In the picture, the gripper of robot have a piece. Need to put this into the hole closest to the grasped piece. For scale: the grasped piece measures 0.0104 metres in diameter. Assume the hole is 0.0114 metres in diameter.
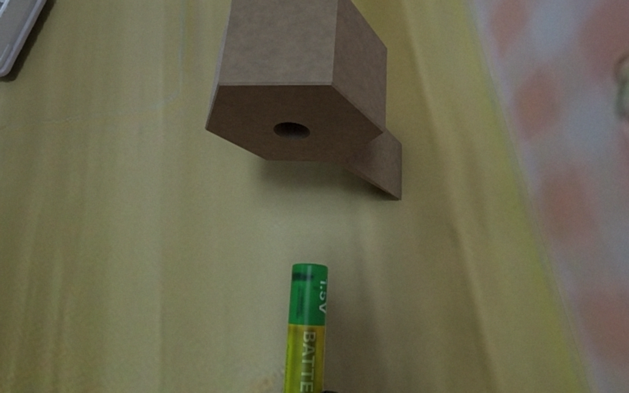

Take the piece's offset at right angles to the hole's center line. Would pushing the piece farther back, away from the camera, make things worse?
Yes
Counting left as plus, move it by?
9.0 mm
